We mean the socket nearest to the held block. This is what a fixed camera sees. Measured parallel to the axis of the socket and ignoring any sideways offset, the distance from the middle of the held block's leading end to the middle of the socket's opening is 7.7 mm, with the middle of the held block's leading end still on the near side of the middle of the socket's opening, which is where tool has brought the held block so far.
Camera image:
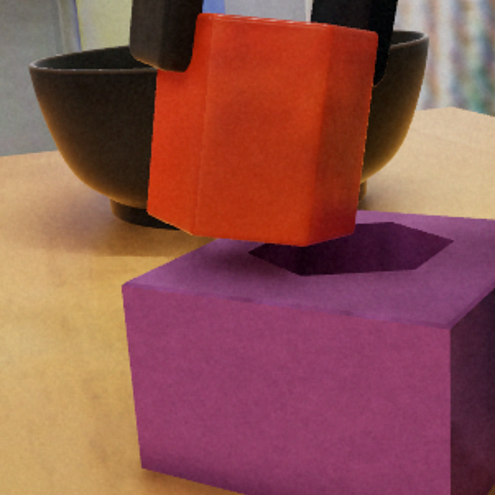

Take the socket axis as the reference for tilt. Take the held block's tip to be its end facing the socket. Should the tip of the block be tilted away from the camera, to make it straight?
Yes

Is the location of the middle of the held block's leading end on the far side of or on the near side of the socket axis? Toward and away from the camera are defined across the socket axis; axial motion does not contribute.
Near side

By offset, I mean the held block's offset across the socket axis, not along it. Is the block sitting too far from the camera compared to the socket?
No

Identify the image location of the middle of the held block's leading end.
[250, 225]

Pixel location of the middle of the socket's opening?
[350, 246]

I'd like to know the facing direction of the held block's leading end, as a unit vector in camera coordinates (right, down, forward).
[-0.09, 0.97, 0.23]

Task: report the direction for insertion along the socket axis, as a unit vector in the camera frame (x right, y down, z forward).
[0.07, 0.95, 0.30]

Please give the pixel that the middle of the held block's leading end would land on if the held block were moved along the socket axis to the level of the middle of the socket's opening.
[252, 261]
